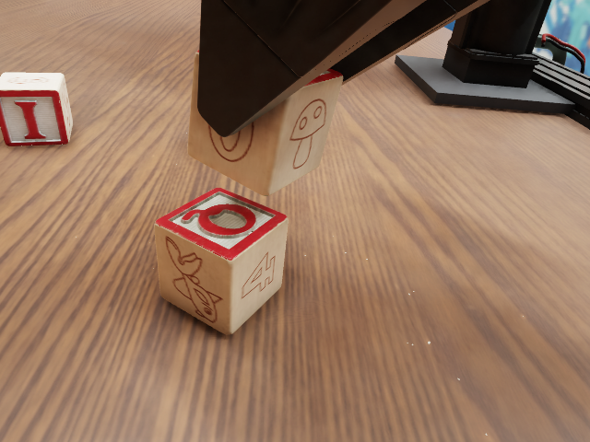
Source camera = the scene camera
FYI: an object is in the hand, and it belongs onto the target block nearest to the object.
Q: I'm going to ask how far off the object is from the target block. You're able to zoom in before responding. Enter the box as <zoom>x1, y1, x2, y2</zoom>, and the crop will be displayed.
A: <zoom>100, 20, 420, 340</zoom>
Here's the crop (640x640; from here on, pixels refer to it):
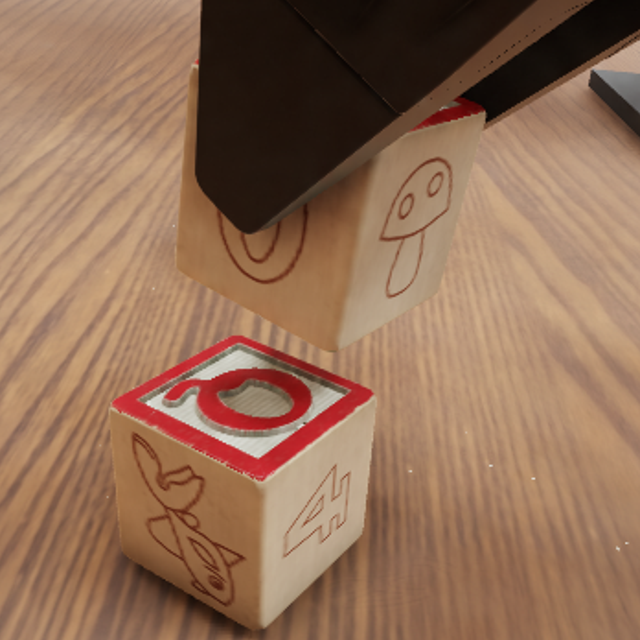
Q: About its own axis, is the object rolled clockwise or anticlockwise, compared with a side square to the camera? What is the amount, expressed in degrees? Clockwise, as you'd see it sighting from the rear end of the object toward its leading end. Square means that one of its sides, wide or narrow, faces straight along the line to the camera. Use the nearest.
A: Clockwise, 33°
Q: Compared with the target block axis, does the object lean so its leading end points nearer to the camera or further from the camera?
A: Further
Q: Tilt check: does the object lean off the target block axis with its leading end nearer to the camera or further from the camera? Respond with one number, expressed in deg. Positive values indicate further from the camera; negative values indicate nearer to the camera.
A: +2
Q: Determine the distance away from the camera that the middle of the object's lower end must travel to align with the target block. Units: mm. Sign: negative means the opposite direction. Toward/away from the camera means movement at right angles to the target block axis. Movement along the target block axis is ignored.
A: -8
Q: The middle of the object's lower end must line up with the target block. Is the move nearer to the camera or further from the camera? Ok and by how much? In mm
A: Nearer, 8 mm
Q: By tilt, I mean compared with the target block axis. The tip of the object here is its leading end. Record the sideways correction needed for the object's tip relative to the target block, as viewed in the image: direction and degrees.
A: Right, 6°
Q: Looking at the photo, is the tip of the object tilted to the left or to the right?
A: To the left.
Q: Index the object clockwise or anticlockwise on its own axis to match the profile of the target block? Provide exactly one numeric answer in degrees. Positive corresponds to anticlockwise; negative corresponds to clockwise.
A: +1
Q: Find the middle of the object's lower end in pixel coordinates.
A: [311, 282]
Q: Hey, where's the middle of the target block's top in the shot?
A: [247, 396]
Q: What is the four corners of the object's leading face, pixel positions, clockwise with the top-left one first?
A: [169, 268], [295, 222], [441, 294], [332, 358]
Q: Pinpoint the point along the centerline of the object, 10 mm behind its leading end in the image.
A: [322, 221]
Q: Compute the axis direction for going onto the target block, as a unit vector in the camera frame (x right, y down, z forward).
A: [-0.10, 0.84, 0.54]
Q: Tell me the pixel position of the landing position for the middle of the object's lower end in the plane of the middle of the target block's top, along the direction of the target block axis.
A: [306, 370]
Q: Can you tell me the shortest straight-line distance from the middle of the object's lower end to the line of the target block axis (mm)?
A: 12 mm
